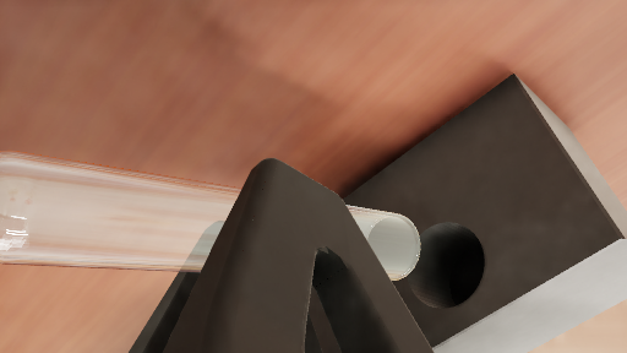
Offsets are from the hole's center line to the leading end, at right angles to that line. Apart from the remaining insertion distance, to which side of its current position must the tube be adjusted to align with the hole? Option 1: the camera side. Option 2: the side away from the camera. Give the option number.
1
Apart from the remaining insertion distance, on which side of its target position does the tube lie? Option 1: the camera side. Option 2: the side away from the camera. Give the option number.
2
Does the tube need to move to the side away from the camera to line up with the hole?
No
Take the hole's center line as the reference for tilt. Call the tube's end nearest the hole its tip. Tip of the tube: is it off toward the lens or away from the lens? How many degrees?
Away from the lens, 2.3°
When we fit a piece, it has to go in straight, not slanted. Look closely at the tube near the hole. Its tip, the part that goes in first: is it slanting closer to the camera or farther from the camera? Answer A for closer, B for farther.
B
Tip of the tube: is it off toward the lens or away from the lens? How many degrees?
Away from the lens, 2.3°
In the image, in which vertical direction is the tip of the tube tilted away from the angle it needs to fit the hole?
Up
